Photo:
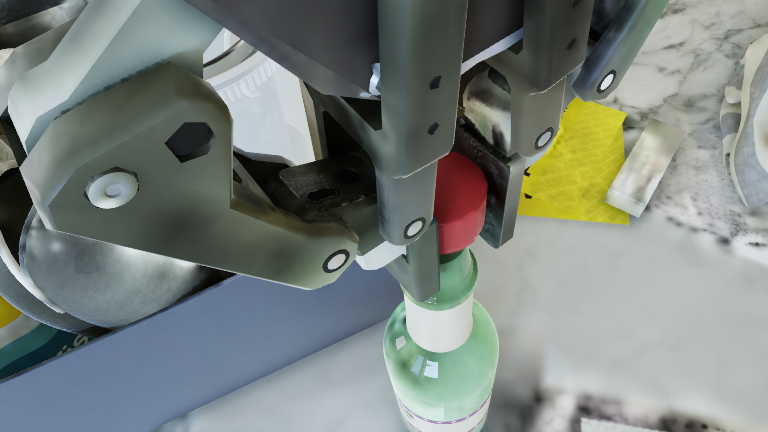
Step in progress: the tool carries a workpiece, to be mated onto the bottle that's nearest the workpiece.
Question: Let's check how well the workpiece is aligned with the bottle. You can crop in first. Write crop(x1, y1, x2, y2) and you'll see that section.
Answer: crop(360, 160, 510, 310)
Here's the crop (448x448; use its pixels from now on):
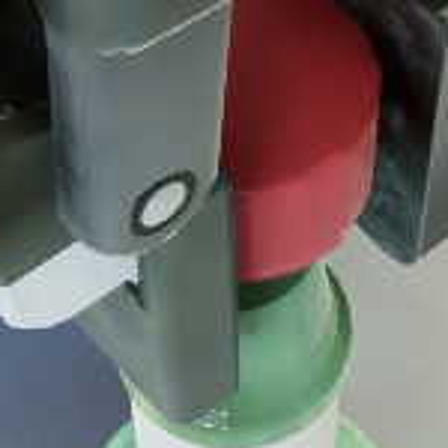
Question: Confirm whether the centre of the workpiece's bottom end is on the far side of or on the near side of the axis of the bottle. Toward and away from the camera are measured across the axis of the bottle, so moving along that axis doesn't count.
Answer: near side
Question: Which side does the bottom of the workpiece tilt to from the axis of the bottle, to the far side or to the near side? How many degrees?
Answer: 0°
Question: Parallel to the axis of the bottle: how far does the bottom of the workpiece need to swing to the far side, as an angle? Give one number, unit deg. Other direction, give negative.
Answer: 0
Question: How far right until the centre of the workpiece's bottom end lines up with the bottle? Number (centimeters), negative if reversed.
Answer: -0.2
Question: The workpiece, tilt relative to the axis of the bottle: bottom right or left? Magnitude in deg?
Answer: right, 1°
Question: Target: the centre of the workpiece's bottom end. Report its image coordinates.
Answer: [243, 172]
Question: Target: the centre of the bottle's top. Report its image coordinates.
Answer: [228, 233]
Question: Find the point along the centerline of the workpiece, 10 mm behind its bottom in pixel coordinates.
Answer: [240, 107]
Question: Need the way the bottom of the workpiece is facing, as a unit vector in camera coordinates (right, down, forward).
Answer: [0.12, 0.57, 0.82]
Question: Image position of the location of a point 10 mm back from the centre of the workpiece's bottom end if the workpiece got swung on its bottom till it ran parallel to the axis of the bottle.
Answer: [241, 107]
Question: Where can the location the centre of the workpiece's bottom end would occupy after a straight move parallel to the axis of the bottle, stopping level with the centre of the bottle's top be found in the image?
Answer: [246, 238]
